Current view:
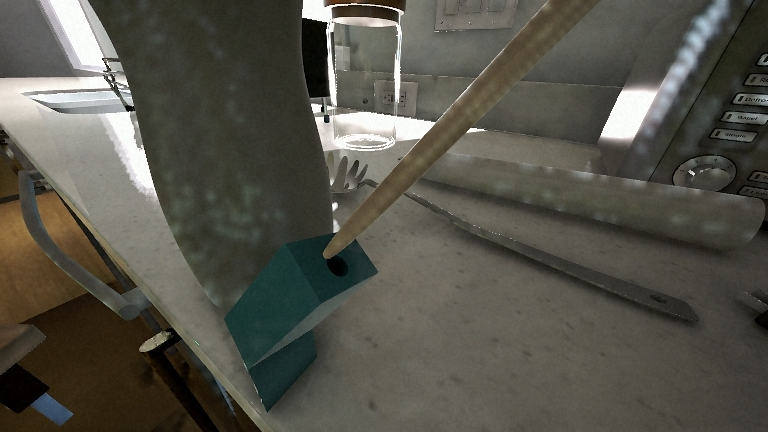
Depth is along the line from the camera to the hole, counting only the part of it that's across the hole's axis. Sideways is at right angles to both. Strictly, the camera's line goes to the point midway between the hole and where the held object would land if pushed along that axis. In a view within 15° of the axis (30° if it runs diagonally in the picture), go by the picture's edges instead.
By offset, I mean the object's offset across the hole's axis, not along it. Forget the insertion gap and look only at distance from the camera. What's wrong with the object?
Too close to the camera.
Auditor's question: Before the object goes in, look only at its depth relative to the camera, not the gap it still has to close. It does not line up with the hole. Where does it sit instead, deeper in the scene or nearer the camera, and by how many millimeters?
Nearer the camera, 9.1 mm
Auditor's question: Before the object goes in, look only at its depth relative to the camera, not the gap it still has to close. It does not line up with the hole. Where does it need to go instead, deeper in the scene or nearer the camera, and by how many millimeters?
Deeper in the scene, 9.1 mm
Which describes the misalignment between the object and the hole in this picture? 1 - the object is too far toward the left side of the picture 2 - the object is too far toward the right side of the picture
1
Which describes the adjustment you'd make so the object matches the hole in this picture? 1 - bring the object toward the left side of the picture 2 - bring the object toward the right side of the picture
2
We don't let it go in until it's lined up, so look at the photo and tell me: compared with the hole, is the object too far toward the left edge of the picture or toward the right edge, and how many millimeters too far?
Toward the left edge, 4.4 mm
